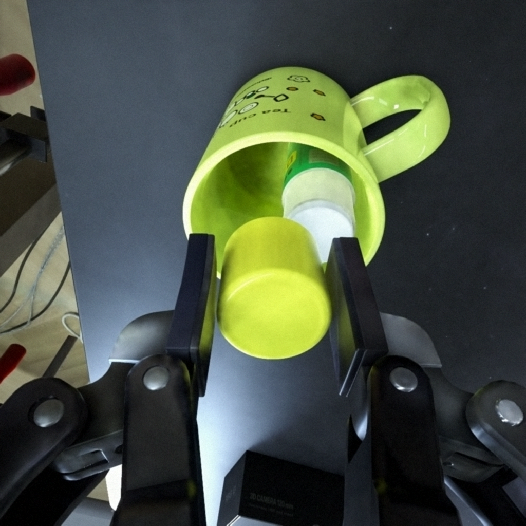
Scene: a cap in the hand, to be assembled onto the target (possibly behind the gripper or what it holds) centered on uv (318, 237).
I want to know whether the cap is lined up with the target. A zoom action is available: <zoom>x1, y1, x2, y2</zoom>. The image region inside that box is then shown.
<zoom>140, 150, 400, 410</zoom>
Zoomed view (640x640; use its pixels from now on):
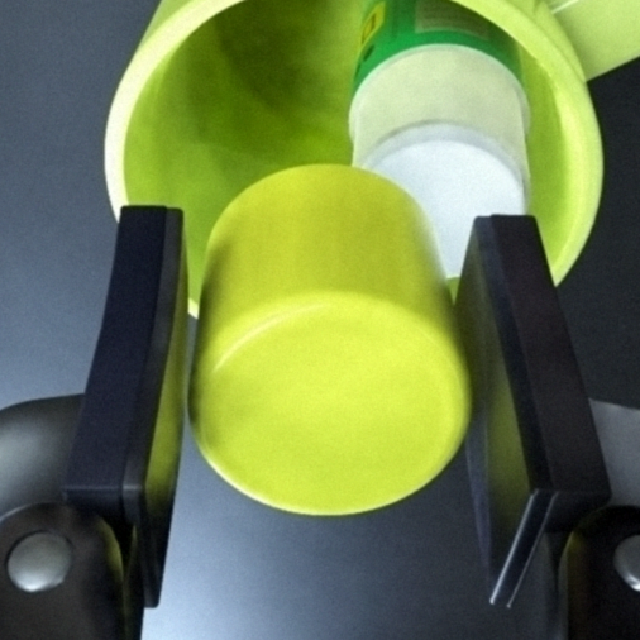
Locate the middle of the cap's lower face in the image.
(323, 269)
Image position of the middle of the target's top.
(439, 216)
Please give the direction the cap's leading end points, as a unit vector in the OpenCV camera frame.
[-0.01, -0.54, 0.84]
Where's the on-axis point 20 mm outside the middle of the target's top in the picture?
(440, 307)
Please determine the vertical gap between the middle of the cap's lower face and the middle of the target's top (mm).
18.8
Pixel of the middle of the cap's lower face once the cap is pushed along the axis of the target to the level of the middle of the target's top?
(333, 187)
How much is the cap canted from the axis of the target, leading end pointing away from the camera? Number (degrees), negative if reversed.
7
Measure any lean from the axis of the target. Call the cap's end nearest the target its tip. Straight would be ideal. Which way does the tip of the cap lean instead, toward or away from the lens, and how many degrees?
Away from the lens, 7°
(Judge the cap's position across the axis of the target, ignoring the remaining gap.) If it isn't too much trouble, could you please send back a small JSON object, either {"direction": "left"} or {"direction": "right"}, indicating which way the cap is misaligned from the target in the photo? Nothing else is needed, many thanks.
{"direction": "left"}
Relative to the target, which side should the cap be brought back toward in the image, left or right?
Right
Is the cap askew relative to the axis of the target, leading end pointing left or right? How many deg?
6° left
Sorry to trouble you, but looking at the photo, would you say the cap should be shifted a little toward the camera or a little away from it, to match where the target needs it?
away
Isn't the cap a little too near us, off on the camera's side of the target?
Yes
